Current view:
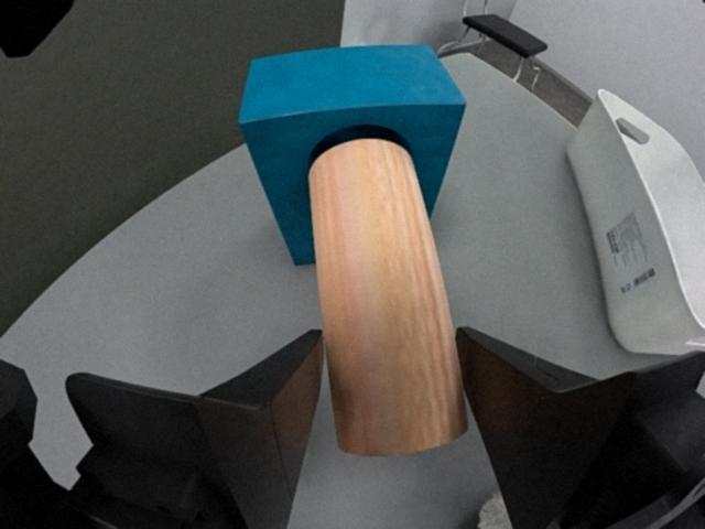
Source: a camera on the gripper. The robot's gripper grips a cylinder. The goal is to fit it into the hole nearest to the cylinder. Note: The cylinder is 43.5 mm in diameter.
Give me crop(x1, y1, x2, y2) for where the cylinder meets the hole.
crop(190, 0, 630, 440)
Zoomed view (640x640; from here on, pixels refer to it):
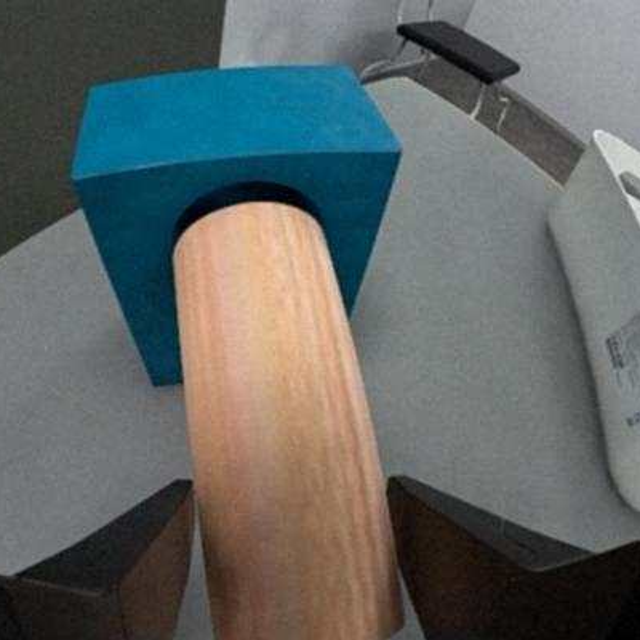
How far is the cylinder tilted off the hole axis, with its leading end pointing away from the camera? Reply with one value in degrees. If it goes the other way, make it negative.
-5
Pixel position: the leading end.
x=249, y=252
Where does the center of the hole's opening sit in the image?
x=248, y=240
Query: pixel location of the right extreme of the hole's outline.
x=324, y=228
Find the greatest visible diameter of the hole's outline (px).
154 px
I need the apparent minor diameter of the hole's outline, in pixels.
103 px
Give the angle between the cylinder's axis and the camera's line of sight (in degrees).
54°
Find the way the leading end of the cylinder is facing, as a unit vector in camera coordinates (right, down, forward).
[-0.13, -0.93, 0.34]
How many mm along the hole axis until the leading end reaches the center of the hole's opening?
5 mm
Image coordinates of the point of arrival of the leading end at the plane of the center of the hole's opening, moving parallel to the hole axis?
x=247, y=241
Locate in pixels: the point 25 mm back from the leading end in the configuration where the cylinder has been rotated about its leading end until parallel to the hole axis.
x=262, y=325
